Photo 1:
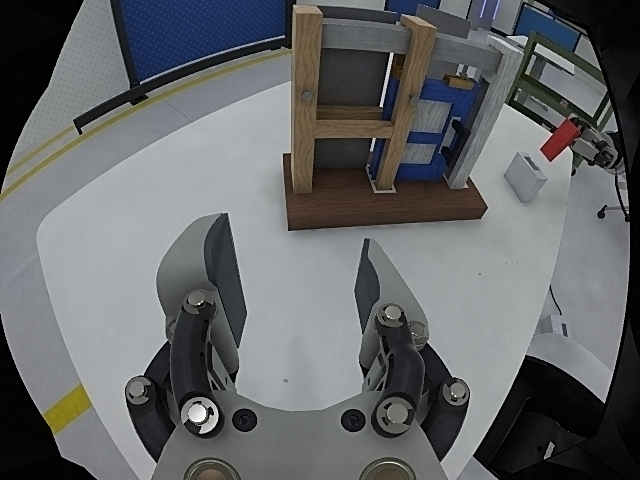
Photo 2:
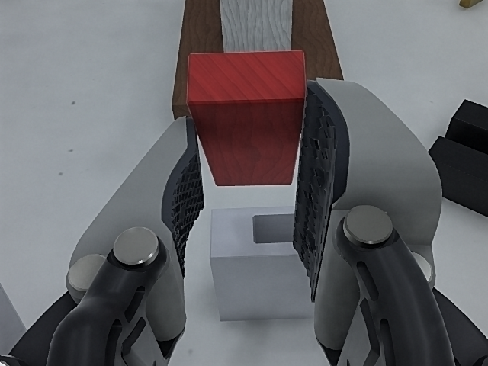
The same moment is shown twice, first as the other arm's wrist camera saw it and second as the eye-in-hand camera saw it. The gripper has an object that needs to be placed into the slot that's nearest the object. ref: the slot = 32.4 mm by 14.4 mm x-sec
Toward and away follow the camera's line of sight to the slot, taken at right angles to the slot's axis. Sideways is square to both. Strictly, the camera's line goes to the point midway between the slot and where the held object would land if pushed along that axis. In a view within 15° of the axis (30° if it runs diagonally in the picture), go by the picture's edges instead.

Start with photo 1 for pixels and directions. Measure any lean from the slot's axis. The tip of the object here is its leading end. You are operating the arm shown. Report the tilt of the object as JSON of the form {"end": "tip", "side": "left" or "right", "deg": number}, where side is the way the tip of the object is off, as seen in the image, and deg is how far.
{"end": "tip", "side": "left", "deg": 12.2}

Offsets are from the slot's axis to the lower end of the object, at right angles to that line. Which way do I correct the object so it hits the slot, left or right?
left

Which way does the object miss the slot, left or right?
right

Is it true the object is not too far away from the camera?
Yes

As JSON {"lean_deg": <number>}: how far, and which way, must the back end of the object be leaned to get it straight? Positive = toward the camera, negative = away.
{"lean_deg": 17.4}

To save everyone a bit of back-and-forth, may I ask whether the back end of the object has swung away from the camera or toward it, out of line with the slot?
Away
